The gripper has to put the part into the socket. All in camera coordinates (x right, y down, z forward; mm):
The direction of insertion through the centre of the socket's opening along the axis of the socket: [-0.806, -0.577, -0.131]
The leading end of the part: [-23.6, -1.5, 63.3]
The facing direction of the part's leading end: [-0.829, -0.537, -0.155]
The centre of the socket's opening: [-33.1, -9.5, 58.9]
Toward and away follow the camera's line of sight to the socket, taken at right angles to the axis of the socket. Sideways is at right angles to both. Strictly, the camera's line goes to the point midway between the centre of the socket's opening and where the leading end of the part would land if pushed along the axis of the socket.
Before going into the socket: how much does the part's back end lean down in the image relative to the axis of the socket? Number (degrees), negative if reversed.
-3
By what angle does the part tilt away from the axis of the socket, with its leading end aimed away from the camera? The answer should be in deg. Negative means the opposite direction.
-1
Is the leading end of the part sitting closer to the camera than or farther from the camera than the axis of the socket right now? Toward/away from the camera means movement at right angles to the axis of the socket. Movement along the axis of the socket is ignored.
Farther
